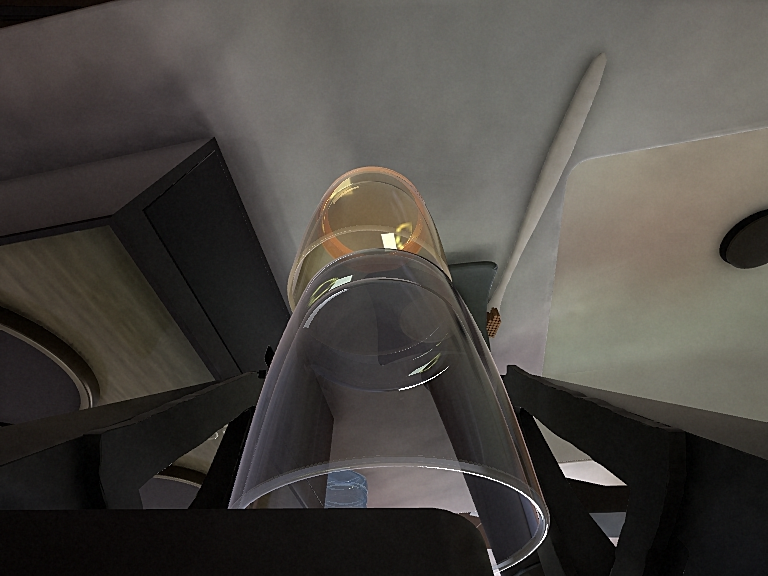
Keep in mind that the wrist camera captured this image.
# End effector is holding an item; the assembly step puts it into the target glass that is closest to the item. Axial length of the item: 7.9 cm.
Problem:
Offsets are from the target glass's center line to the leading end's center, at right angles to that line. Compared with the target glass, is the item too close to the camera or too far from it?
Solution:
Too close
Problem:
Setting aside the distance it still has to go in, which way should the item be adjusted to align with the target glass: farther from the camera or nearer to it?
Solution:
Farther
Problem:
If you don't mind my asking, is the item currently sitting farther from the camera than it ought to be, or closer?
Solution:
closer
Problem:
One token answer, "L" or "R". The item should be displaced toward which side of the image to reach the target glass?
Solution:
L
